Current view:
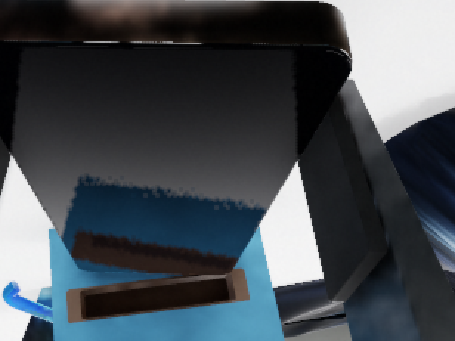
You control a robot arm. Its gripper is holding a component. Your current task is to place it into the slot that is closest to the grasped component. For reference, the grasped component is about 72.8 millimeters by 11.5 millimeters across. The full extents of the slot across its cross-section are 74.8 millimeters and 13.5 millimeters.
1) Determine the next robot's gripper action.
Tilt the component's rear end 4° toward the bottom of the picture, pivoting on its leading end. Turn it 9° counterclockwise, as seen from its rear end. Shift the component 1.5 mm right and 15.2 mm toward the bottom of the picture. Then slide it straight in.
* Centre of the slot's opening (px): (157, 294)
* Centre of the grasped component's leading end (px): (154, 262)
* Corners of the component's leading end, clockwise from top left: (87, 249), (222, 252), (223, 275), (85, 271)
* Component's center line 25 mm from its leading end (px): (154, 246)
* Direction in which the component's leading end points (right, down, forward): [0.02, 0.42, 0.91]
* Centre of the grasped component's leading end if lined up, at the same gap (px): (157, 293)
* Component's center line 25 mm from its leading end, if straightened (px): (155, 250)
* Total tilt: 4°
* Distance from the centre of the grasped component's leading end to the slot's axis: 15.2 mm
